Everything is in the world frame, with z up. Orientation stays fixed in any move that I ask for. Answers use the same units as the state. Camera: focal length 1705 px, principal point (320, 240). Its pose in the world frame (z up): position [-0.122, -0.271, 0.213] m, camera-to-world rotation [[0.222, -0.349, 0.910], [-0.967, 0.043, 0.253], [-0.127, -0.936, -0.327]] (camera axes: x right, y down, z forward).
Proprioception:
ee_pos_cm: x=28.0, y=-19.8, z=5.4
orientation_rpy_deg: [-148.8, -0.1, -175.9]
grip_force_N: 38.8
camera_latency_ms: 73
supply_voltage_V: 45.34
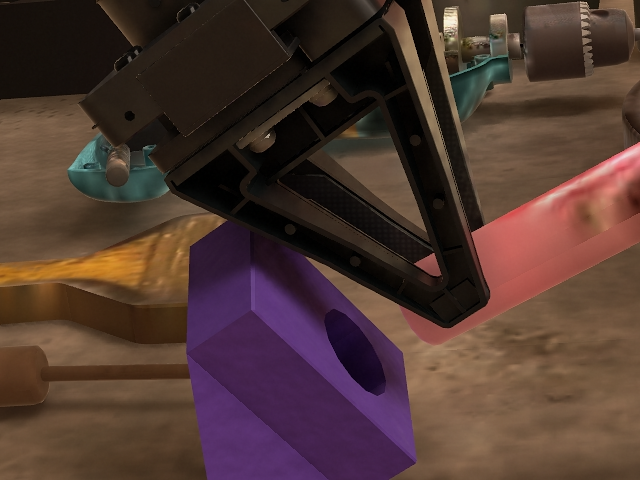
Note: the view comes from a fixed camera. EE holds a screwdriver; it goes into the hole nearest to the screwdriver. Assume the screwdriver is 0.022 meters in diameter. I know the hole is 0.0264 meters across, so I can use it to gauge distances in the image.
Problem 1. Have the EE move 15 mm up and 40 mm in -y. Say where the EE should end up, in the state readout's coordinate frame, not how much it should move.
x=28.0, y=-23.8, z=6.9
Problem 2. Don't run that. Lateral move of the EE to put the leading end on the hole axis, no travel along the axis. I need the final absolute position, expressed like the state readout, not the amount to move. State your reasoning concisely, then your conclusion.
Now at x=28.0, y=-19.8, z=5.4
Move by x=-0.2, y=0.0, z=0.0
x: 28.0 - 0.2 = 27.8
y: -19.8 + 0.0 = -19.8
z: 5.4 + 0.0 = 5.4
Answer: x=27.8, y=-19.8, z=5.4
